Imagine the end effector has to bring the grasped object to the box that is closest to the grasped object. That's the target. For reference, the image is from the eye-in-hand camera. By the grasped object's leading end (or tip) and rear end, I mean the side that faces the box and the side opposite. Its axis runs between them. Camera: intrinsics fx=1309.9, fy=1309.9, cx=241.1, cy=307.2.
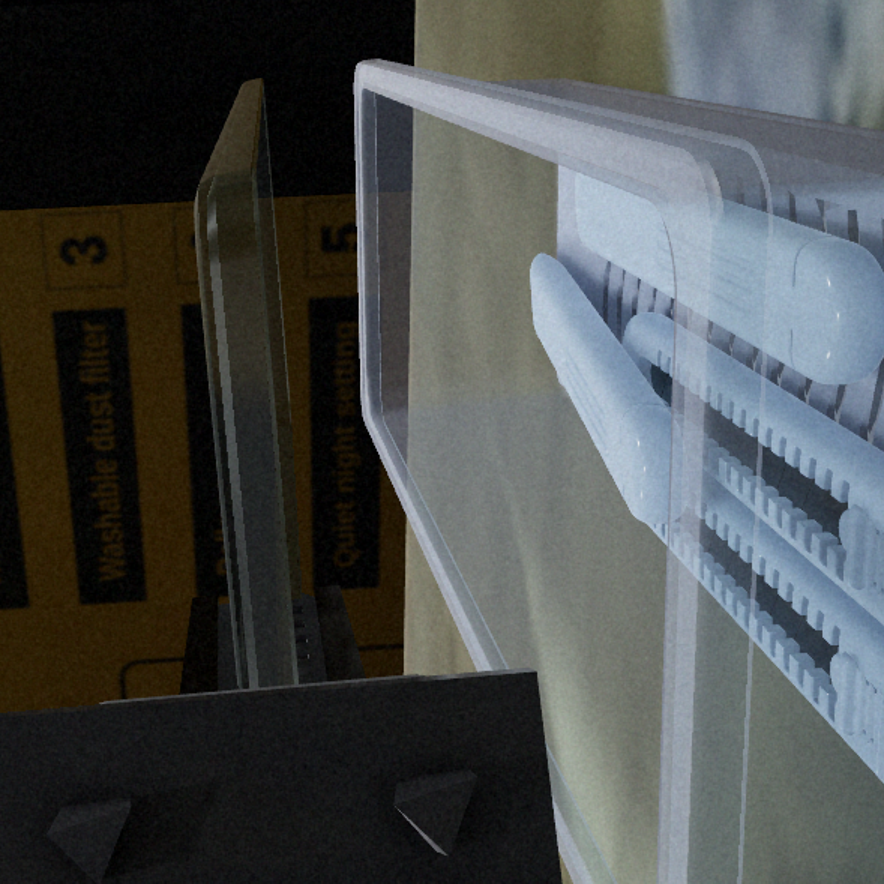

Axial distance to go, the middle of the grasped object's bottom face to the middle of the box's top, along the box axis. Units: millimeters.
36 mm
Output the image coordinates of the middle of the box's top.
(442,356)
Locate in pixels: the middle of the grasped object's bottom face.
(282,361)
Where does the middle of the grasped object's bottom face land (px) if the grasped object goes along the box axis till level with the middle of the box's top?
(441,353)
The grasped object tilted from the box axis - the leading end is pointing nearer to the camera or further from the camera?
nearer
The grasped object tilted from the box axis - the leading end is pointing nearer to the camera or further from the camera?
nearer
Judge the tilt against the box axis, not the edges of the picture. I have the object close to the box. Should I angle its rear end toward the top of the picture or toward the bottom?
Top
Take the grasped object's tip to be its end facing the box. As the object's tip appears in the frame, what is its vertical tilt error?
Tip tilted up
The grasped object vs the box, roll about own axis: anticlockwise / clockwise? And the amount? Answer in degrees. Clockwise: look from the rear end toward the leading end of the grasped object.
anticlockwise, 1°
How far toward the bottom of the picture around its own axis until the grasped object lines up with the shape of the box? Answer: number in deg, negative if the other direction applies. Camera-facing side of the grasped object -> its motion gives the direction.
1
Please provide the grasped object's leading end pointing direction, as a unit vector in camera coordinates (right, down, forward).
[1.00, -0.08, -0.04]
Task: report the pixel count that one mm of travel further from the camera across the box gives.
0.8
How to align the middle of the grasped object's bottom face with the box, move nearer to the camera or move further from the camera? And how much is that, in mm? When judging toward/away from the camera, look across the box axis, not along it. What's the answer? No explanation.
nearer, 1 mm
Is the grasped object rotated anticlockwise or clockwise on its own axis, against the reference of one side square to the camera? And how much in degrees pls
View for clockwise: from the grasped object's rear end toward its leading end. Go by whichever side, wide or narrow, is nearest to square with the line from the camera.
clockwise, 15°
